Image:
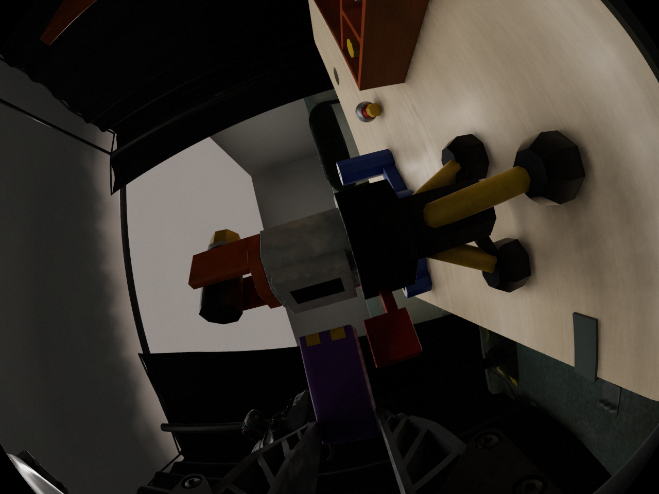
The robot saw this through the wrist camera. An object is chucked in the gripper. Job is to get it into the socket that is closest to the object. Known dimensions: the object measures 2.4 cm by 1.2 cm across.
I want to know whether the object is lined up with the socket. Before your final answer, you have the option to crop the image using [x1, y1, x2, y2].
[170, 244, 420, 494]
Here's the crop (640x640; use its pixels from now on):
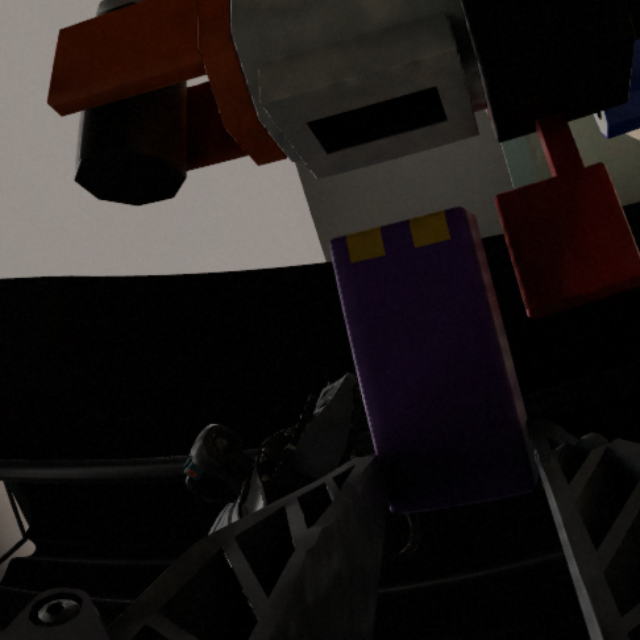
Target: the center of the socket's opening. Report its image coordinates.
(379, 122)
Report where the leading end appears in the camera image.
(402, 225)
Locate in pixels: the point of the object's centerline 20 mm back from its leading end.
(428, 337)
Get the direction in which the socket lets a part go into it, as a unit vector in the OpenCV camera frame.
[-0.19, -0.73, 0.65]
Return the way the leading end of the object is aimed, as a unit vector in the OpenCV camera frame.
[-0.22, -0.88, 0.43]
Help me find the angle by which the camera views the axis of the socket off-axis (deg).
58
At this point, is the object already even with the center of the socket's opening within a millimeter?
no
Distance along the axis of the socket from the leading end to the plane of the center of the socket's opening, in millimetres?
22.7 mm
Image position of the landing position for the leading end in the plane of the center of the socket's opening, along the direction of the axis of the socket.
(379, 116)
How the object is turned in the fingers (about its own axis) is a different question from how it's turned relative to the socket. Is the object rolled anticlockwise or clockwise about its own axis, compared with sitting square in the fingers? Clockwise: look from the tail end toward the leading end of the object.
anticlockwise
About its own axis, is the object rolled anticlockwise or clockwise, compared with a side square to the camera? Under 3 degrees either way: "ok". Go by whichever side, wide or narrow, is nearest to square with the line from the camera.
anticlockwise
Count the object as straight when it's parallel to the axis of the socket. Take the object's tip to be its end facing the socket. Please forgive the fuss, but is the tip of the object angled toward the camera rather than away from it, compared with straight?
Yes
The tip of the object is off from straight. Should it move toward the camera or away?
away
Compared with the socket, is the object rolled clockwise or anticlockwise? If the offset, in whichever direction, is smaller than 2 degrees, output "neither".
anticlockwise
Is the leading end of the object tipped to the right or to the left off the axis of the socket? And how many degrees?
1 degree left
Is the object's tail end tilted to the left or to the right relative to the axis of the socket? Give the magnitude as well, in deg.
1 degree right
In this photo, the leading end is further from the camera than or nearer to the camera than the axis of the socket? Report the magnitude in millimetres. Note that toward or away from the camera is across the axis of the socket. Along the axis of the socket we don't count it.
1.9 mm nearer
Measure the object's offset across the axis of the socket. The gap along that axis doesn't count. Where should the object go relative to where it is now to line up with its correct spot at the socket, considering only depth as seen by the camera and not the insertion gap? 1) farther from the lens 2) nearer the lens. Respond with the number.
1
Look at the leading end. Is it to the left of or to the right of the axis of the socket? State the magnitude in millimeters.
0.4 mm right
